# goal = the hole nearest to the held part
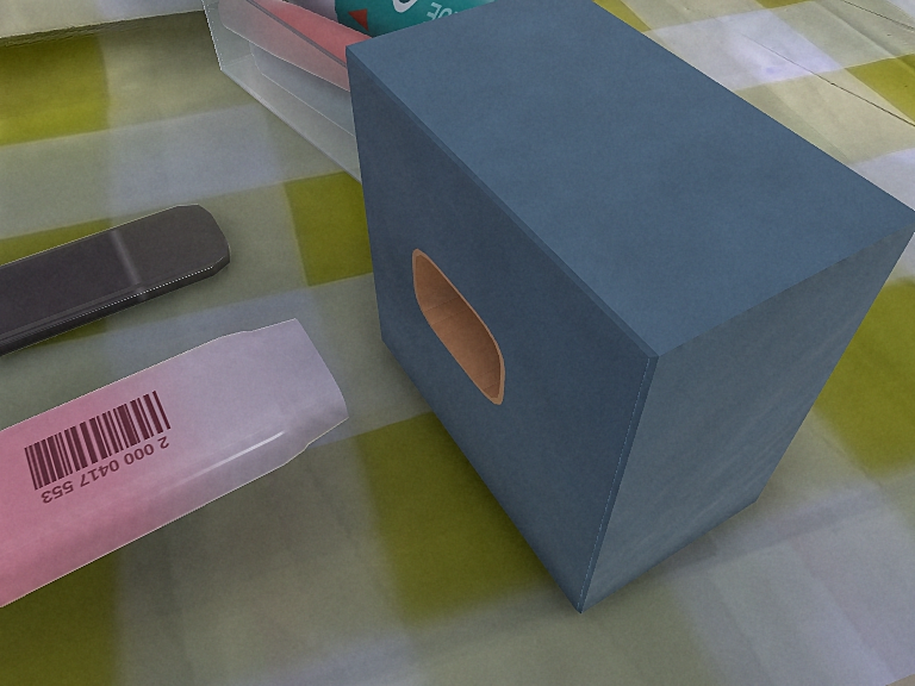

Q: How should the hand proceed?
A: Tilt the held part's rear end 2.1° toward the camera, pivoting on its leading end. Shift the held part 3.3 mm down in the image and 5.0 mm away from the camera. Then push it straight in.
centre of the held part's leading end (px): (321, 366)
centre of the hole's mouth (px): (455, 325)
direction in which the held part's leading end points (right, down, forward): [0.86, -0.41, 0.30]
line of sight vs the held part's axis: 82.7°
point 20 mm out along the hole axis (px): (362, 368)
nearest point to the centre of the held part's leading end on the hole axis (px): (324, 385)
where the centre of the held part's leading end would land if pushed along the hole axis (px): (456, 306)
